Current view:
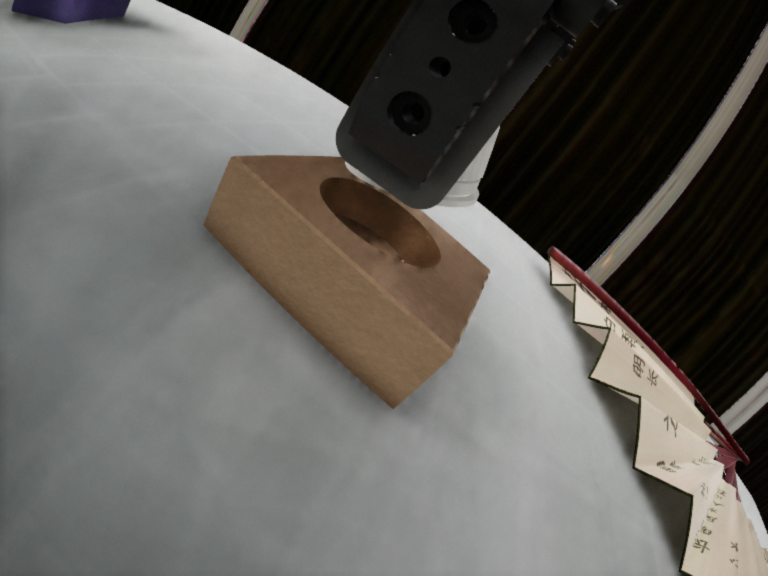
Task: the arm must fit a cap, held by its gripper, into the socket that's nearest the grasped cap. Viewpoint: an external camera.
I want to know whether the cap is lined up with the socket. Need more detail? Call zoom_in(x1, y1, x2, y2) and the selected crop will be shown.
zoom_in(230, 80, 500, 350)
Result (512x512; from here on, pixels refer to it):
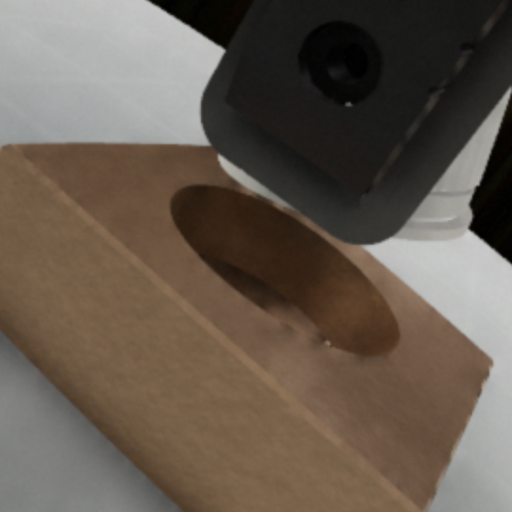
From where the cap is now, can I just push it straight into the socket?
No. Tilt the cap's tail end 18.1 deg to the right and 5.7 deg away from the viewer, pivoting on its bottom. Then guide it straight in.
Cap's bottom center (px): (345, 182)
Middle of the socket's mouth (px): (290, 261)
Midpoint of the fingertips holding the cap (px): (372, 109)
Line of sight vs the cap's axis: 73.8 deg
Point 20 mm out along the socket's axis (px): (384, 132)
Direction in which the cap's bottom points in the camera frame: [-0.25, 0.79, 0.57]
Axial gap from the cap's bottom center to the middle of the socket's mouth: 12.2 mm
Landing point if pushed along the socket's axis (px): (289, 259)
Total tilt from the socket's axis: 18.9 deg
